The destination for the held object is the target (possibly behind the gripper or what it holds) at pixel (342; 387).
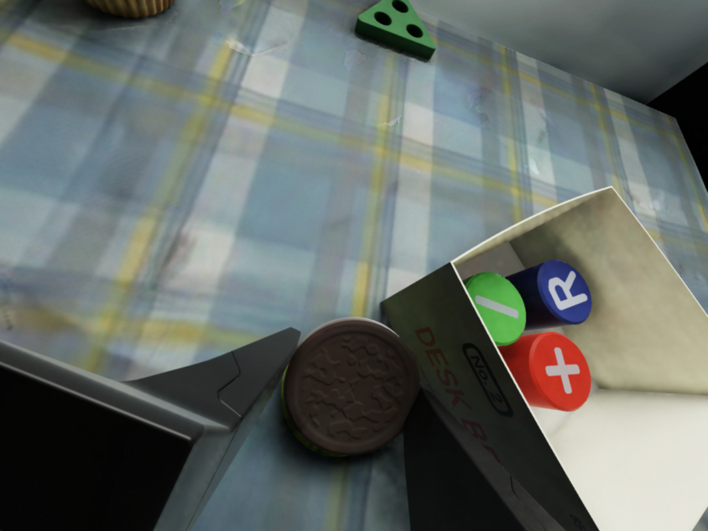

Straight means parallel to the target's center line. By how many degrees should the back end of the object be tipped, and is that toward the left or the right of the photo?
9°, toward the right.
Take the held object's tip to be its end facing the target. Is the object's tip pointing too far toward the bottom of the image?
No
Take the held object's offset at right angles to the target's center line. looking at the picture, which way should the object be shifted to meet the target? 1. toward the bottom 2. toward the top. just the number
1
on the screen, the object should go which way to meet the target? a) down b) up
a
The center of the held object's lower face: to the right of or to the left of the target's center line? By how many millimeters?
0.5 mm right
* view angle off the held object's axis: 24 degrees
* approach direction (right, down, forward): [-0.27, 0.32, 0.91]
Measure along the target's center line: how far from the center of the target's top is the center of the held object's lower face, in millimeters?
Unclear from nearly end-on: probably 2 to 15 mm. A side view would settle it.
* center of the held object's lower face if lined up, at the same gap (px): (350, 389)
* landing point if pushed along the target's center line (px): (344, 379)
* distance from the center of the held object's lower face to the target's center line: 3.0 mm
